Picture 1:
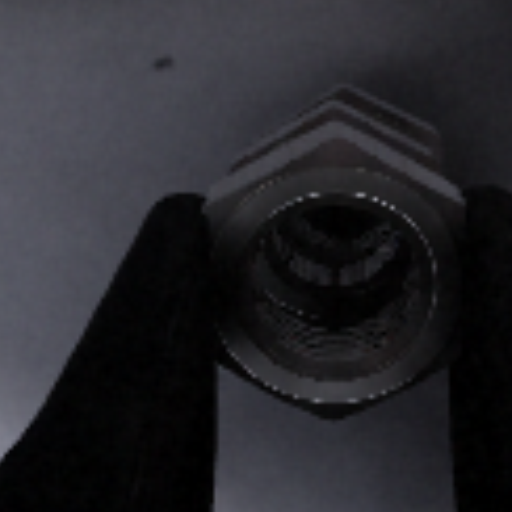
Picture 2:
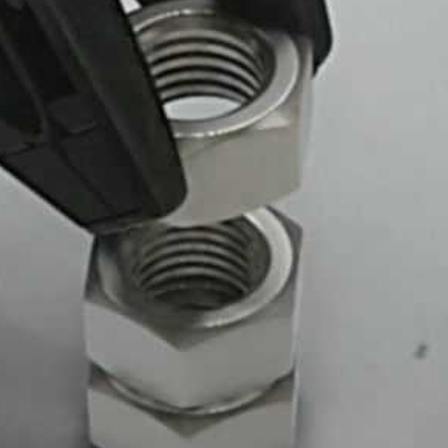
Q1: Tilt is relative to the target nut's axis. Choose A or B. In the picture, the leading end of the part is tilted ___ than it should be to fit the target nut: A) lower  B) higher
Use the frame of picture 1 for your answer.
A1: B
